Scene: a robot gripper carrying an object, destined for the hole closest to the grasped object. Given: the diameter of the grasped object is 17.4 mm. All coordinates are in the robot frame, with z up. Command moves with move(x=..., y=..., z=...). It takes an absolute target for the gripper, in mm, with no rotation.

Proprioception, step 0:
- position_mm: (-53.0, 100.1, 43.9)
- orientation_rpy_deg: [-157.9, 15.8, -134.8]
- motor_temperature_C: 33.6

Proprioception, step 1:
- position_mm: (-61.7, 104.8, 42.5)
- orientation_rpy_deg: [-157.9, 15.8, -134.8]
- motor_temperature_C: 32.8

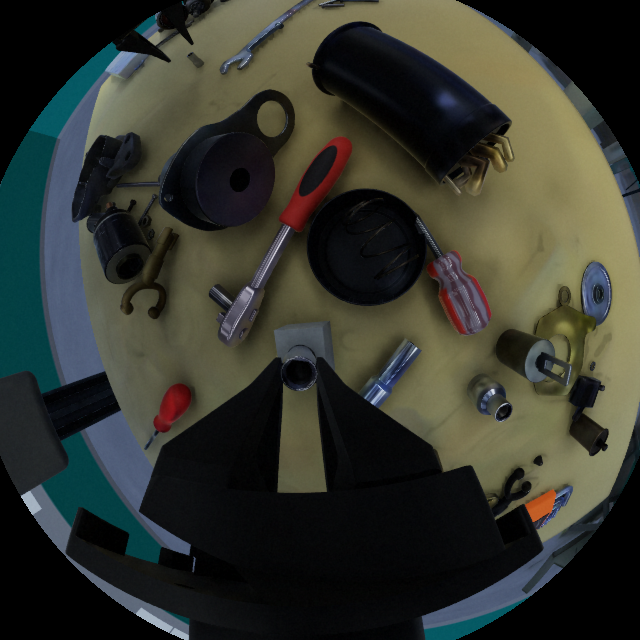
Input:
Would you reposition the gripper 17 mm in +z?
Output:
move(x=-61.7, y=104.8, z=59.5)
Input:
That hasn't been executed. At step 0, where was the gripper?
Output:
(-53.0, 100.1, 43.9)
